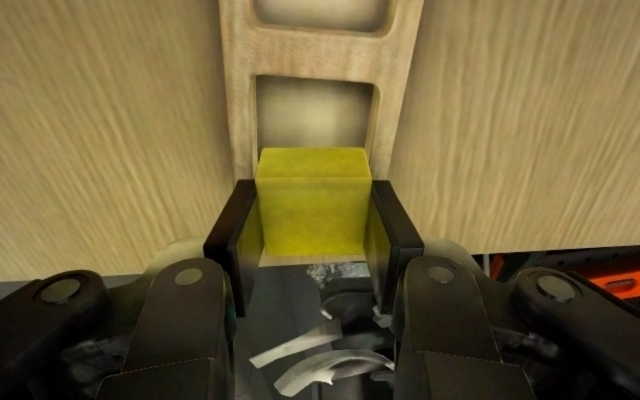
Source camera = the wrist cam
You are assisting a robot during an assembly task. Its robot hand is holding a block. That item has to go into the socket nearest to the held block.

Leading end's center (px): (313, 186)
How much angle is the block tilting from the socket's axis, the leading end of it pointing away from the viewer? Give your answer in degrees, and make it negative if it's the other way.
-6
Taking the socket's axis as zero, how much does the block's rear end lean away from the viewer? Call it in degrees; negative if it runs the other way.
+6
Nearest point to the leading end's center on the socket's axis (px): (312, 147)
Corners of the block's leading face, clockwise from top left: (261, 146), (364, 145), (356, 220), (270, 220)
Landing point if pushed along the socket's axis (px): (313, 177)
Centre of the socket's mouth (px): (312, 140)
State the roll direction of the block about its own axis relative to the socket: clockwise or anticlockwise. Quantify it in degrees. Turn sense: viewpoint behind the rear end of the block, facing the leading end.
4 degrees anticlockwise
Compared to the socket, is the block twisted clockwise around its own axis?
No
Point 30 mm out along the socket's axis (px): (313, 187)
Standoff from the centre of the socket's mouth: 6.2 mm
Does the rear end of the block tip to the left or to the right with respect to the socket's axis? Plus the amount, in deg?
0 degrees
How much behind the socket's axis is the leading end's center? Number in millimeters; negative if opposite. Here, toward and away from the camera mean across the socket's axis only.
+13.9
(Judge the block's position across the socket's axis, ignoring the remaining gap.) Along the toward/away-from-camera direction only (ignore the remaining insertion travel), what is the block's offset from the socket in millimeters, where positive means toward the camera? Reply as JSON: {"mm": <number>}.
{"mm": -13.9}
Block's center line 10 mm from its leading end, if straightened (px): (313, 203)
